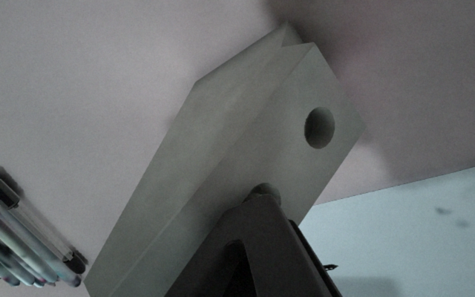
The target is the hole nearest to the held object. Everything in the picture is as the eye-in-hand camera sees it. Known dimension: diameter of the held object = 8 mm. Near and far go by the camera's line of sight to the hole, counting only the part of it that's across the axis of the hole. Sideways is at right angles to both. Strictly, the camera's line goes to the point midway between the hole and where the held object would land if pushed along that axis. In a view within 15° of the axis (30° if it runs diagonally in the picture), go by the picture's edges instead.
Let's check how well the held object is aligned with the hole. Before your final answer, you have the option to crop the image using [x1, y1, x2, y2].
[200, 130, 310, 240]
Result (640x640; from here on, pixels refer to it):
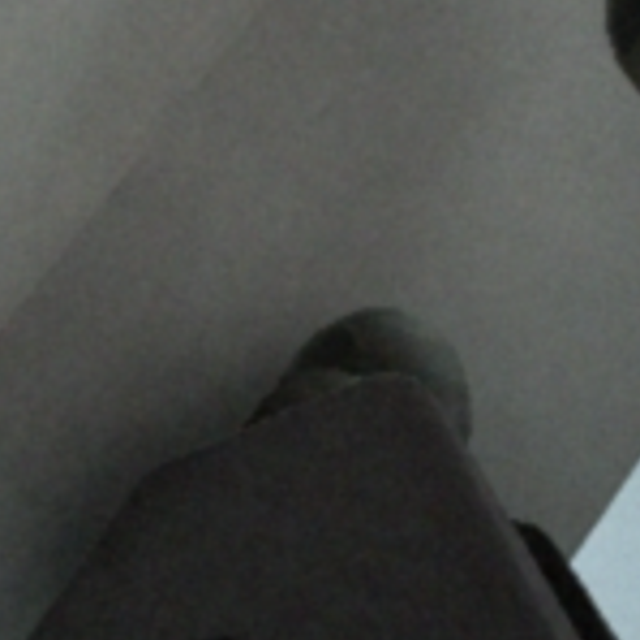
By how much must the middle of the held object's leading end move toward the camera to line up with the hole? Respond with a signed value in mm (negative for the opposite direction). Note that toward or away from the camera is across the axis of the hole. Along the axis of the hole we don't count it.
-4
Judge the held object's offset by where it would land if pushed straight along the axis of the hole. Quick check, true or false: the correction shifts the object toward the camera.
False
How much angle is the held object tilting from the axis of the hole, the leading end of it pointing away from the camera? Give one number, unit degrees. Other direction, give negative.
3.3
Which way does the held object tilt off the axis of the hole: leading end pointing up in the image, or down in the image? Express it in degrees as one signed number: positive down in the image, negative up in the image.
-10.0
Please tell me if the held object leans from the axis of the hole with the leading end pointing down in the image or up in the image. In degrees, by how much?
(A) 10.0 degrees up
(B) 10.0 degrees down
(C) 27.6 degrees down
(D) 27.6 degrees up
A
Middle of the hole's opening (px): (368, 438)
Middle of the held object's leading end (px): (308, 446)
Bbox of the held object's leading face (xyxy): [232, 367, 382, 524]
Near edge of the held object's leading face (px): (243, 417)
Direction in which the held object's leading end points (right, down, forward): [-0.42, -0.26, 0.87]
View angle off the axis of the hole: 40.1 degrees
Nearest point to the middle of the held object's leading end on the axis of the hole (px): (381, 444)
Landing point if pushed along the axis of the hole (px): (295, 440)
